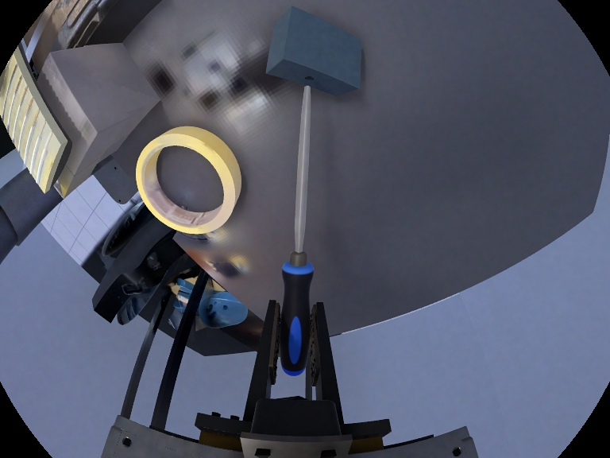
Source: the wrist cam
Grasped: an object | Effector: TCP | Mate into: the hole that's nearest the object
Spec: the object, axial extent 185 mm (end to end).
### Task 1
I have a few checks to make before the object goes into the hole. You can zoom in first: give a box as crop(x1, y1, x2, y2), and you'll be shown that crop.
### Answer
crop(240, 50, 340, 150)
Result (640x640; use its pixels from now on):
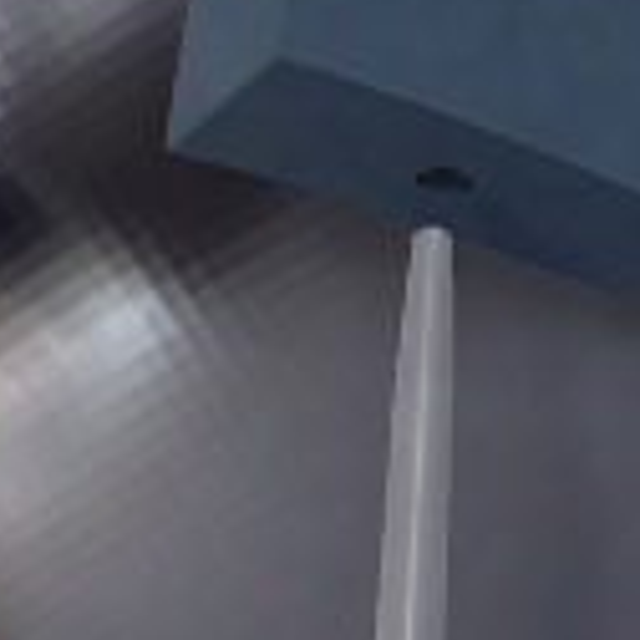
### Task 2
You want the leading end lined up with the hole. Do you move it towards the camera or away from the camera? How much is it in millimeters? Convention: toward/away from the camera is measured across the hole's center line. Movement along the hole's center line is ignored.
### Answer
6.2 mm away
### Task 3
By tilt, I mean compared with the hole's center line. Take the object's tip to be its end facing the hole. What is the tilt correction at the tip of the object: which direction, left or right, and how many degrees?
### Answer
Right, 2°
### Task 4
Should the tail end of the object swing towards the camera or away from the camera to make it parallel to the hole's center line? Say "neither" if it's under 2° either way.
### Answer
neither
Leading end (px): (431, 234)
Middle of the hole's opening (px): (447, 181)
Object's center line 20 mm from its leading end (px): (419, 443)
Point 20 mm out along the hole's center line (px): (428, 373)
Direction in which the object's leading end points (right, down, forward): [0.05, -0.98, -0.19]
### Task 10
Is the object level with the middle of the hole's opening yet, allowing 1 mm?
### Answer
No
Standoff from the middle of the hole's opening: 8.6 mm
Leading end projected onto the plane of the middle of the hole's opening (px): (440, 151)
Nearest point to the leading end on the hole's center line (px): (439, 261)
